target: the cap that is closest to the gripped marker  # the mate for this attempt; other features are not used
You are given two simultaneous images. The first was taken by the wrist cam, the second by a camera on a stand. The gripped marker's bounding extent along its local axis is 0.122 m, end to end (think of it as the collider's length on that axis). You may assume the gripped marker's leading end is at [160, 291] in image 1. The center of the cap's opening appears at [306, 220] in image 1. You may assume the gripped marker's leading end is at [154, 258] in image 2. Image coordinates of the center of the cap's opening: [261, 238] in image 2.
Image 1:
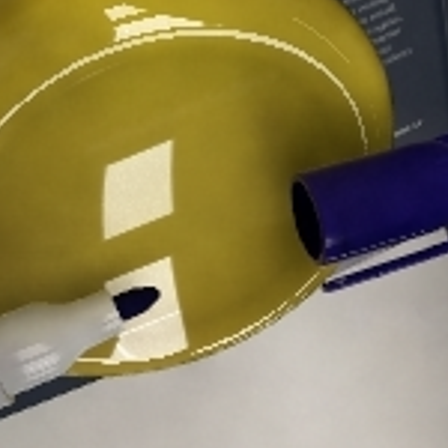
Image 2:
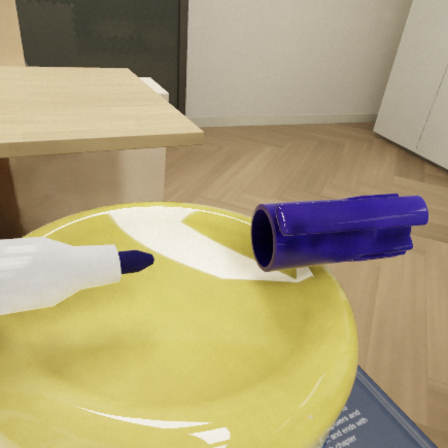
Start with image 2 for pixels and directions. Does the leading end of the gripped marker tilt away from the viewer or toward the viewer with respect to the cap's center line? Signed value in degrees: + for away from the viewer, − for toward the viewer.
10
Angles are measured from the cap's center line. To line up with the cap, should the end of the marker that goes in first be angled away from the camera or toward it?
toward
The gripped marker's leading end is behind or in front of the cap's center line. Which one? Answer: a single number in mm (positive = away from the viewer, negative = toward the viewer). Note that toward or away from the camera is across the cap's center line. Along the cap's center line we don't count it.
-6
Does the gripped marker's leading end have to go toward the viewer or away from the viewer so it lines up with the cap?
Away
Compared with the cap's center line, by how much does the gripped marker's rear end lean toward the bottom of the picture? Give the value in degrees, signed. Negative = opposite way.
1
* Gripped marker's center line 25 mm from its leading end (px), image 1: [15, 351]
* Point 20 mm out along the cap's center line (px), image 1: [187, 252]
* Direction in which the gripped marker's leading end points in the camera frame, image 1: [0.92, -0.38, 0.10]
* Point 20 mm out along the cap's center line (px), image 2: [175, 246]
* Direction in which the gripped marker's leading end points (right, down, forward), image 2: [0.88, -0.14, 0.45]
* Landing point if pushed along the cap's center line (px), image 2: [271, 246]
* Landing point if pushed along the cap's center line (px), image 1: [309, 251]
